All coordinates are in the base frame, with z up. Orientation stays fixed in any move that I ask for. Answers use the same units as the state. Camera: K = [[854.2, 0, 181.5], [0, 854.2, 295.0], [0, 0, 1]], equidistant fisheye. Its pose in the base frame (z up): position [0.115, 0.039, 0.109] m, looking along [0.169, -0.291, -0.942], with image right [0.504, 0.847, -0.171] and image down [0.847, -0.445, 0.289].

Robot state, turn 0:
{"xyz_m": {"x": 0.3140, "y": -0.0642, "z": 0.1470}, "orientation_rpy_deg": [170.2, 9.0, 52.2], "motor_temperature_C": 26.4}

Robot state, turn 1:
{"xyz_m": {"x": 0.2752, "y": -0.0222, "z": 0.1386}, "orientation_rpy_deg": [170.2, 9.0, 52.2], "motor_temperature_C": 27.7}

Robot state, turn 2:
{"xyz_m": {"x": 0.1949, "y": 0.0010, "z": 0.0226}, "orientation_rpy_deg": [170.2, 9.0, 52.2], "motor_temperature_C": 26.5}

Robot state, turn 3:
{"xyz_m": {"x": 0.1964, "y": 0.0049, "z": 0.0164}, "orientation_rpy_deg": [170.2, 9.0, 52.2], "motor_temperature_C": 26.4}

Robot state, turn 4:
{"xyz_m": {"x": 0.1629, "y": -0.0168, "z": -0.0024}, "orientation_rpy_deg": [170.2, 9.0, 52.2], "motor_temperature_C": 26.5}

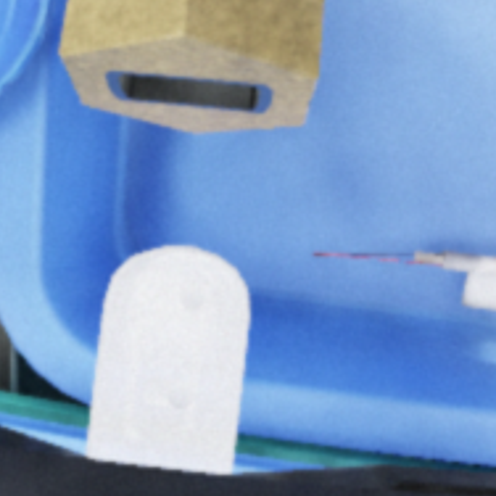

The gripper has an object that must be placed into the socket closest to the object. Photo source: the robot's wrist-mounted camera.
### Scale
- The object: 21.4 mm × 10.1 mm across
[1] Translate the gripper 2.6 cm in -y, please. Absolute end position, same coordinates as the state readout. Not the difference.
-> {"x": 0.1629, "y": -0.0428, "z": -0.0024}
